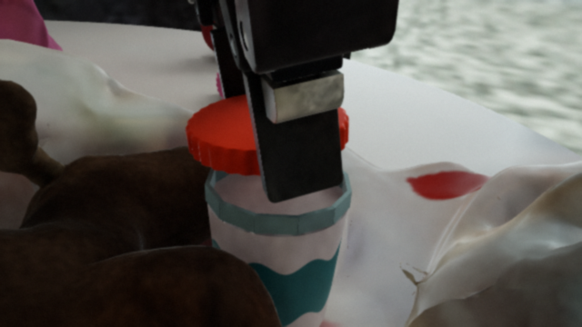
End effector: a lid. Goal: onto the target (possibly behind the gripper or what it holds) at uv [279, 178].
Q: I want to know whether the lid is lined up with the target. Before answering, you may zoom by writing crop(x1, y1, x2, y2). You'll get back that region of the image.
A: crop(120, 0, 420, 300)
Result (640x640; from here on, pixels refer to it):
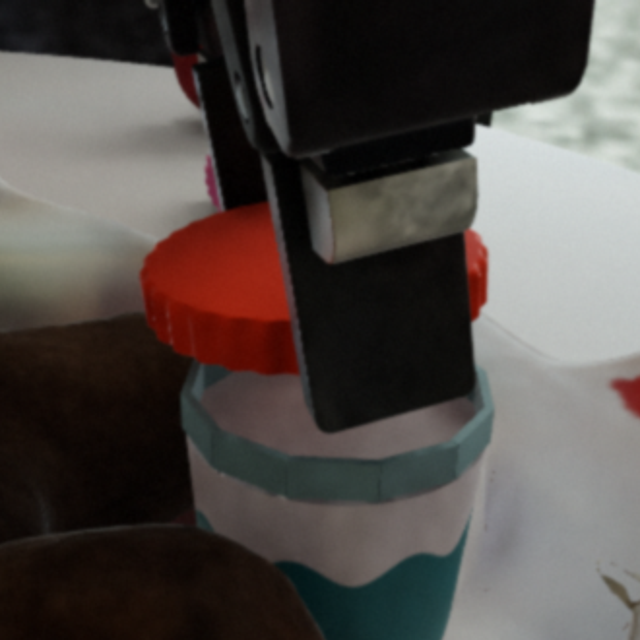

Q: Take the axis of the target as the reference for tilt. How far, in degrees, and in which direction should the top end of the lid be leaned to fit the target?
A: 6° to the right

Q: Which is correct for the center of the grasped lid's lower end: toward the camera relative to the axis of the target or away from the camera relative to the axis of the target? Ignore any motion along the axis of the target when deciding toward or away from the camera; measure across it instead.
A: Away

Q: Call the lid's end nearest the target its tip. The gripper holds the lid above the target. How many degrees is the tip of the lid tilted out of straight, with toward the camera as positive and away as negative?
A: -2°

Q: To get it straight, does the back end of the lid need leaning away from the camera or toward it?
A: Away from the camera

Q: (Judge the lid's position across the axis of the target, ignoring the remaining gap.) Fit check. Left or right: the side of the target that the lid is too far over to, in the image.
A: Left
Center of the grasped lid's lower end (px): [317, 296]
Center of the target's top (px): [339, 381]
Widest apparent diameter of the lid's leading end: 342 px
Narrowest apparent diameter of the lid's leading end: 141 px
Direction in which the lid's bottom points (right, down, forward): [0.04, 0.89, 0.46]
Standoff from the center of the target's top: 9 mm
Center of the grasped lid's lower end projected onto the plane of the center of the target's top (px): [315, 347]
